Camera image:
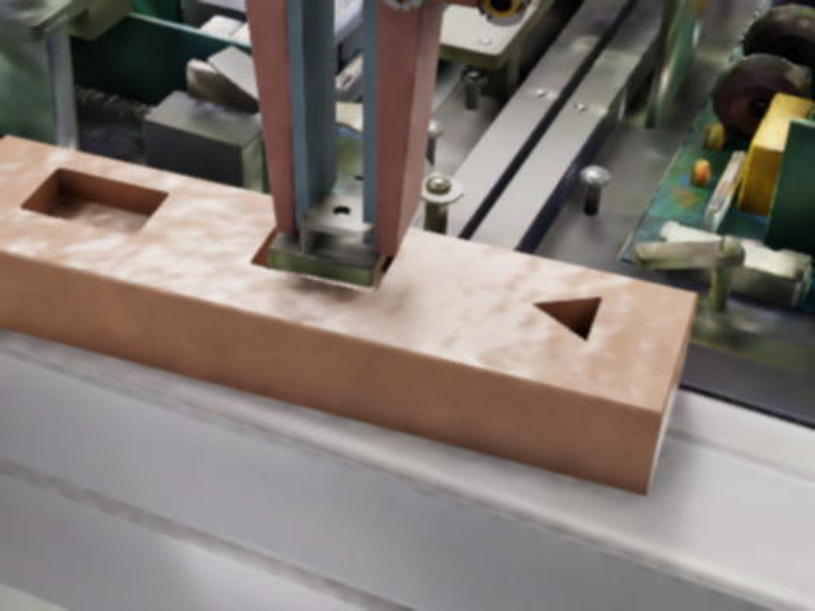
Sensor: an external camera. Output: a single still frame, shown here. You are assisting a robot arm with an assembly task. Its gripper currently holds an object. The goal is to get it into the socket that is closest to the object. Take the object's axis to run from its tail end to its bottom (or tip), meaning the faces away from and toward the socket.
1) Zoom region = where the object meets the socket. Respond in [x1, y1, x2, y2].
[180, 130, 470, 420]
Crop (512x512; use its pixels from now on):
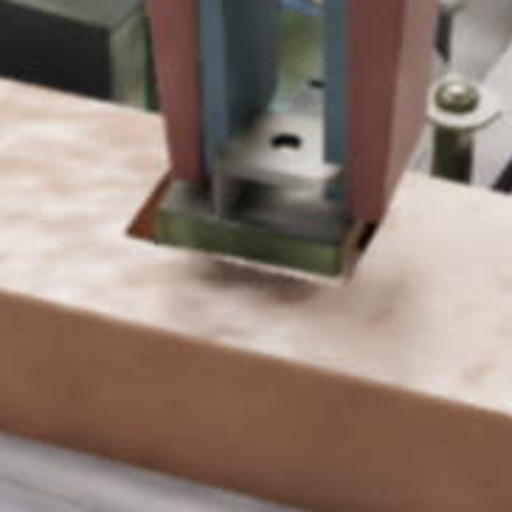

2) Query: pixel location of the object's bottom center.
(262, 231)

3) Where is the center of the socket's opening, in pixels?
(258, 220)

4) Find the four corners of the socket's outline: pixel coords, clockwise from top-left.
(177, 155), (391, 205), (343, 288), (121, 235)

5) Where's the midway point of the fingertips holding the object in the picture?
(300, 130)

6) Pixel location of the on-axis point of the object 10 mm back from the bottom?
(263, 163)

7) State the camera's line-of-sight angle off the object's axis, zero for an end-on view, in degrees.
54.4°

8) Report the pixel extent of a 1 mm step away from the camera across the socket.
4.7

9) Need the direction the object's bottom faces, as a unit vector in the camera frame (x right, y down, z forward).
[-0.05, 0.80, 0.60]

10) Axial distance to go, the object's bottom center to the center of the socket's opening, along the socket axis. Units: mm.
4.6 mm

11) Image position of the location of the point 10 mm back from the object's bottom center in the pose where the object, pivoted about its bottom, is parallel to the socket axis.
(264, 163)

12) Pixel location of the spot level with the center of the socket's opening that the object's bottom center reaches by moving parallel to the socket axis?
(261, 261)

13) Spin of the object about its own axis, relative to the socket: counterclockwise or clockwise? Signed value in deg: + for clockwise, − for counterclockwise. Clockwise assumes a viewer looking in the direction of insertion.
-2.9

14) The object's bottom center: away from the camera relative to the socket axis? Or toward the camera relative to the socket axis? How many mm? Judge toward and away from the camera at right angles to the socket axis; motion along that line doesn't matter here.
Toward, 8.6 mm

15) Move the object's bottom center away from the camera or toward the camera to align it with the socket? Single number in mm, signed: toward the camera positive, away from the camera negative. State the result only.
-8.6

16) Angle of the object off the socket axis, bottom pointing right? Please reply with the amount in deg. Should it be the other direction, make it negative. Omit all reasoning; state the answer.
0.4
